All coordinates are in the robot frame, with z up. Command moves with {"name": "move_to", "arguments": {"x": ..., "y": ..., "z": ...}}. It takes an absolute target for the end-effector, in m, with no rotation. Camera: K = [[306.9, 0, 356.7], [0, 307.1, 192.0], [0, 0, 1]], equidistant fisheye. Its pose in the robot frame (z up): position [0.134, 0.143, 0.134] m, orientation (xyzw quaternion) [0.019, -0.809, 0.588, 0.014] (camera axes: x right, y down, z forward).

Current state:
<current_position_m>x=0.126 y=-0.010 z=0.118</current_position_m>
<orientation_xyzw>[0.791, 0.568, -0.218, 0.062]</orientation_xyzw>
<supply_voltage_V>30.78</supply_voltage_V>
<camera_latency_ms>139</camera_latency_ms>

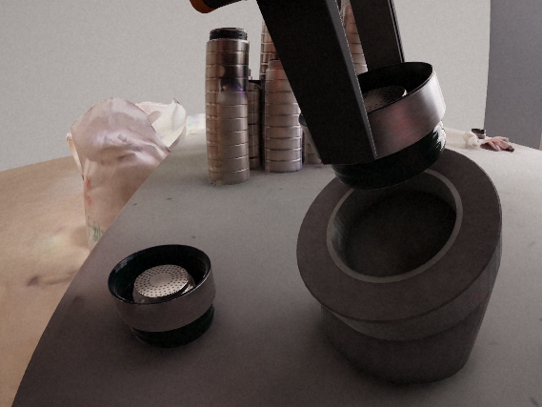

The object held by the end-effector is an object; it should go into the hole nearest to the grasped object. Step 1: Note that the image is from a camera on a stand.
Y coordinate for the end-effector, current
-0.010 m
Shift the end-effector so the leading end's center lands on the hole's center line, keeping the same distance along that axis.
{"name": "move_to", "arguments": {"x": 0.130, "y": 0.019, "z": 0.100}}
